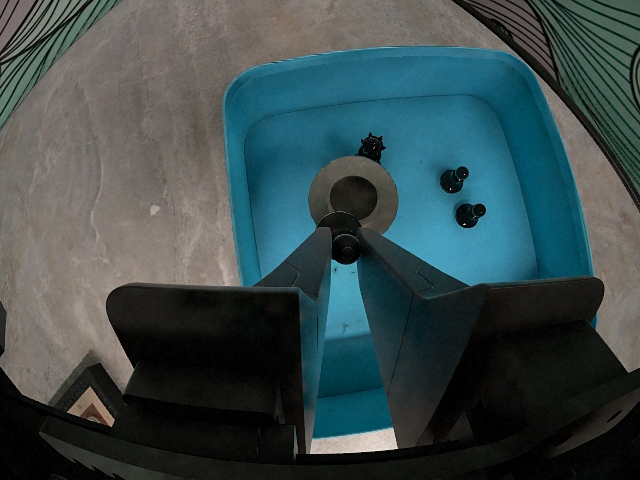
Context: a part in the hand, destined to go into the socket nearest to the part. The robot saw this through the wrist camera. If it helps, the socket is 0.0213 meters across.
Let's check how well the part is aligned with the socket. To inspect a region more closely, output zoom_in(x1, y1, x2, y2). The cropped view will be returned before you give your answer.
zoom_in(230, 160, 440, 370)
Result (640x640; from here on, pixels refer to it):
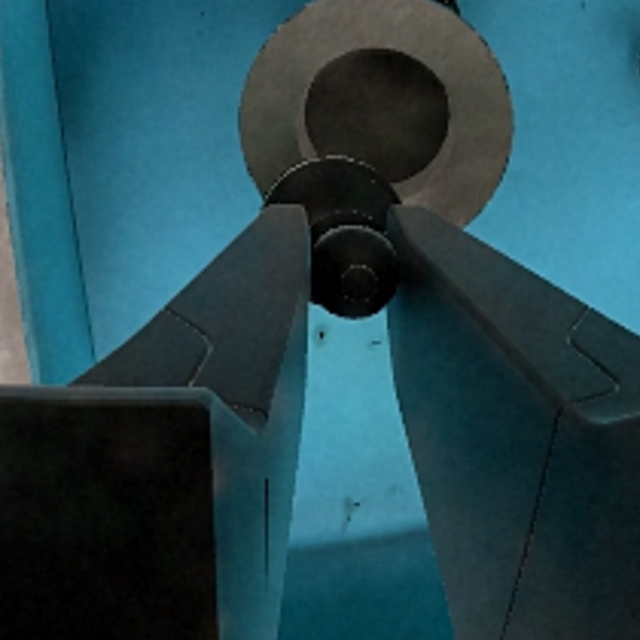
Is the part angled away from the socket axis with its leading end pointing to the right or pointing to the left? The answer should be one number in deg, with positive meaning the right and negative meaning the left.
-9
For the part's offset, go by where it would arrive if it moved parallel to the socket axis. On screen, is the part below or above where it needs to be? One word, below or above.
below
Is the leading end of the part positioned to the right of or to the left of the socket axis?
left
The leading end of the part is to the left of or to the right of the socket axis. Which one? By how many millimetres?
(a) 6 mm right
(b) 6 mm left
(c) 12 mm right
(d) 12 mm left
b
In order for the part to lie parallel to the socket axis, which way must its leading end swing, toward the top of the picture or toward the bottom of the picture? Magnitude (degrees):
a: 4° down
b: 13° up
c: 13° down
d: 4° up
d
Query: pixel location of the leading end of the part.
(329, 226)
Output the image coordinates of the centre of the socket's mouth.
(375, 126)
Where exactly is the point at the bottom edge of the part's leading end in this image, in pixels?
(329, 296)
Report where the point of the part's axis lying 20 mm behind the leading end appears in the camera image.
(345, 256)
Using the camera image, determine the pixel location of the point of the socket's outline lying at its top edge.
(377, 47)
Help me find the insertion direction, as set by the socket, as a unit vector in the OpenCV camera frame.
[0.12, -0.27, 0.96]
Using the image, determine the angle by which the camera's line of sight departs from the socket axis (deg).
9
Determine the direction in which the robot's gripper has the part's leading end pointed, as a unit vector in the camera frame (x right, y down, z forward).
[-0.03, -0.19, 0.98]
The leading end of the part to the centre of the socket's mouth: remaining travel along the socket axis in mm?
Can't tell exactly from nearly end-on: about 0 to 12 mm. A look from the side would settle it.
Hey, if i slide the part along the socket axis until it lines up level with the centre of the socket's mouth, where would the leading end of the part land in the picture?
(330, 222)
